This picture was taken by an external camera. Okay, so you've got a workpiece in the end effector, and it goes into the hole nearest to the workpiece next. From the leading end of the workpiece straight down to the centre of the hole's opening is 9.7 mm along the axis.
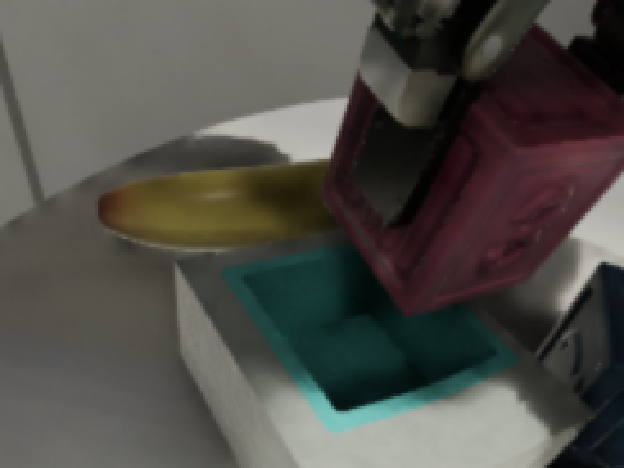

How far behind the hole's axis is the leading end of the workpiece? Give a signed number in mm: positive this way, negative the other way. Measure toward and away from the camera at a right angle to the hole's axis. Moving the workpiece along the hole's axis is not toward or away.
33
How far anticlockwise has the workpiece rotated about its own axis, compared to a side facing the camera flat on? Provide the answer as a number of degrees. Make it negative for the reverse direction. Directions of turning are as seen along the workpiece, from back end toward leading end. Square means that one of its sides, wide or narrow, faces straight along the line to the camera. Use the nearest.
-34.6
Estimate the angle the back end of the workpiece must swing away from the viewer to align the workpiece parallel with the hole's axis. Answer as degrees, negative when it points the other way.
6.9
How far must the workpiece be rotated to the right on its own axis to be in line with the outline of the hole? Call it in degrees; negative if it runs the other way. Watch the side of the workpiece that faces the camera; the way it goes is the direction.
-0.9
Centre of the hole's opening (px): (369, 315)
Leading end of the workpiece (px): (423, 240)
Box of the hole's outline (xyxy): [239, 245, 503, 418]
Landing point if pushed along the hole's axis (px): (413, 266)
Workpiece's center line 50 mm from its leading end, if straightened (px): (487, 63)
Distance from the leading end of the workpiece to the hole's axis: 34 mm
